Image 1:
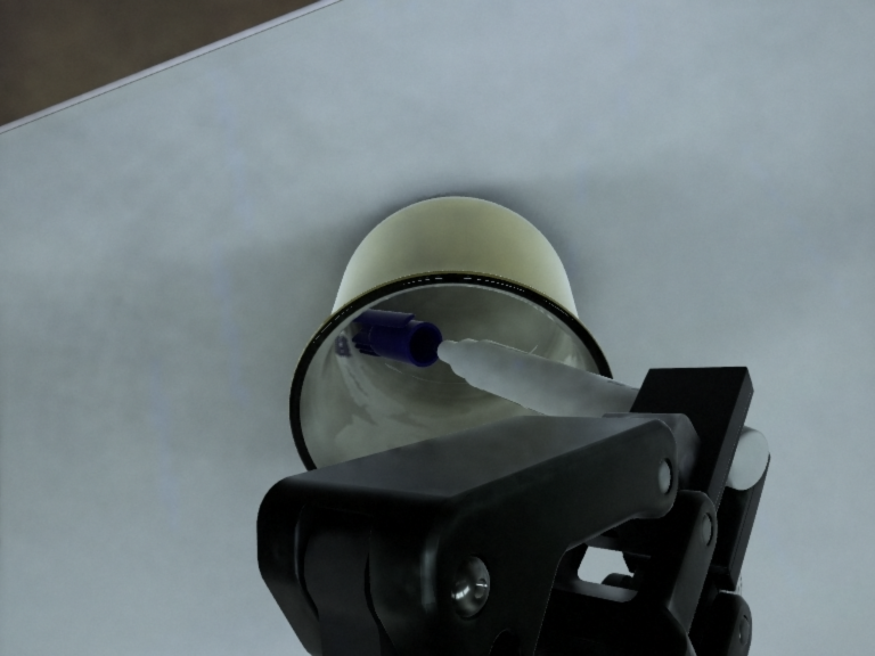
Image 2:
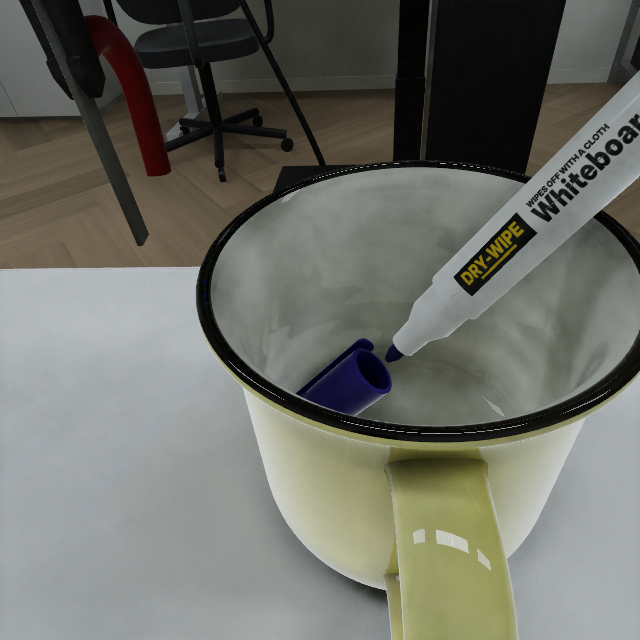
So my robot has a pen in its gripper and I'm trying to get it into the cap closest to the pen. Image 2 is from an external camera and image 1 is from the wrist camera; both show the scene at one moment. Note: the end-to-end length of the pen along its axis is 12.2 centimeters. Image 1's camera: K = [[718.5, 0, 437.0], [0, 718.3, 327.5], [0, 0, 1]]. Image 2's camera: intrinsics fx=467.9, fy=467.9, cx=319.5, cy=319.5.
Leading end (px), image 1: x=434, y=346
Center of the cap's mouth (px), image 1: x=425, y=344
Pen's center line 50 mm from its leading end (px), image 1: x=525, y=379
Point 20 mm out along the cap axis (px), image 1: x=460, y=351
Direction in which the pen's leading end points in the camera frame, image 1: [-0.52, -0.17, 0.84]
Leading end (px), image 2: x=386, y=360
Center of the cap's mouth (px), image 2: x=373, y=370
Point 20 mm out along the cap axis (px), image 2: x=423, y=331
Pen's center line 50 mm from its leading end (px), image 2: x=520, y=235
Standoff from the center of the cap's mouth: 5.4 mm
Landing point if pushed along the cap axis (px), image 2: x=373, y=370
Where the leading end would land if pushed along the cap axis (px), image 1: x=425, y=344
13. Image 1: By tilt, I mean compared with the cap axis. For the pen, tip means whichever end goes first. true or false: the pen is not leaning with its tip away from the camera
false
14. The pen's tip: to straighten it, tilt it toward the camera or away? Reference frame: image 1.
Toward, by 4°.
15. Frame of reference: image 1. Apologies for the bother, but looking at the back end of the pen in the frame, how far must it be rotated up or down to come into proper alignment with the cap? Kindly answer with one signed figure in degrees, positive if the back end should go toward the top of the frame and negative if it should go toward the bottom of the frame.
+5°
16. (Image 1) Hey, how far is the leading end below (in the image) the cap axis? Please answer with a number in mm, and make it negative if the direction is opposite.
-0.1
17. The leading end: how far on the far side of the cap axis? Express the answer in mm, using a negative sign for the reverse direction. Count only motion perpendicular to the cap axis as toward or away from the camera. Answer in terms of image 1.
0.2
